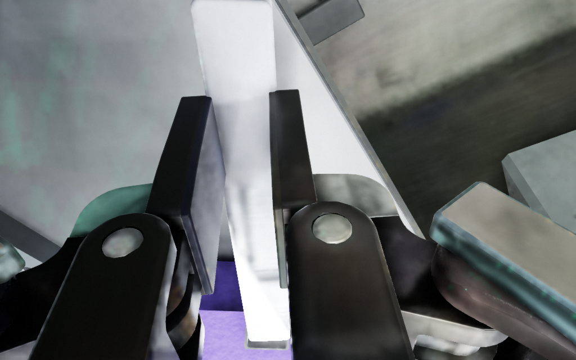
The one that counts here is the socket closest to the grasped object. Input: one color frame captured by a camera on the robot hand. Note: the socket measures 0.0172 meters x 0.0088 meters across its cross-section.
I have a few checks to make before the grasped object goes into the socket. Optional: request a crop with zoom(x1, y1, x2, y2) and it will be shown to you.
zoom(190, 190, 360, 360)
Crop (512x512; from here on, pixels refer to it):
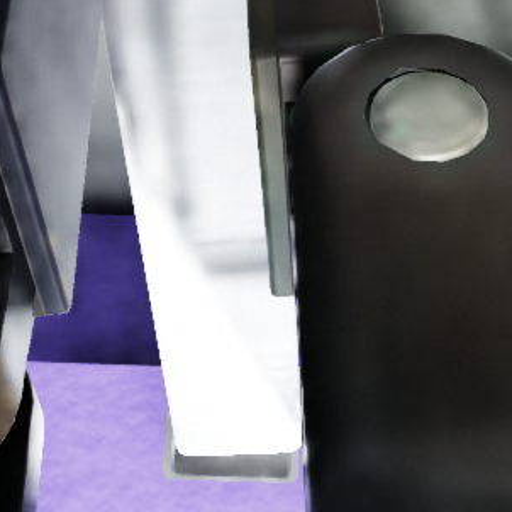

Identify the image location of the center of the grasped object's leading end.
(241, 430)

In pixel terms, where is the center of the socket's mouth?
(231, 444)

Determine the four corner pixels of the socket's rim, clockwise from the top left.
(174, 410), (292, 414), (290, 478), (169, 474)

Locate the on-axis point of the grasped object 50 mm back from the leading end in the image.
(215, 178)

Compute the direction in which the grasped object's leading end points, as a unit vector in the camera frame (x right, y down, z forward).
[0.03, 0.78, 0.63]

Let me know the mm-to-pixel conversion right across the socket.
6.9

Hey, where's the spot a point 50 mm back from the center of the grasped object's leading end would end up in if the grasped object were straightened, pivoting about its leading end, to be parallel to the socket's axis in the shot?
(249, 308)

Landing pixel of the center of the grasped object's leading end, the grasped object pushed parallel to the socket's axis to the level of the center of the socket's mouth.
(239, 458)

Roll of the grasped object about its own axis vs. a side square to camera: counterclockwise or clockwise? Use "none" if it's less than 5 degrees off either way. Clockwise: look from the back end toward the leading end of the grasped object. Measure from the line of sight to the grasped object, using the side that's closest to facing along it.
none

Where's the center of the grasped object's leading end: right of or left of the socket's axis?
right

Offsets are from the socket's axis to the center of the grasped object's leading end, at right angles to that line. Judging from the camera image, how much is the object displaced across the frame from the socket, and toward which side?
1 mm toward the right

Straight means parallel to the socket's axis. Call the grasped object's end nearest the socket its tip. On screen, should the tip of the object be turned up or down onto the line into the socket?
up

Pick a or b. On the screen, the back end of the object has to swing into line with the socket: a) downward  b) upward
a

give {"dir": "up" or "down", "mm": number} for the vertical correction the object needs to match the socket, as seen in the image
{"dir": "up", "mm": 2}

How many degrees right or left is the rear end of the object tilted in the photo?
4° left.

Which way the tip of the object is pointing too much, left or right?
It points too much to the right.

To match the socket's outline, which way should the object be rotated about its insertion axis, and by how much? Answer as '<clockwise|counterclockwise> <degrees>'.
clockwise 5

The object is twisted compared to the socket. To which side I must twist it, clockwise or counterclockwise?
Clockwise
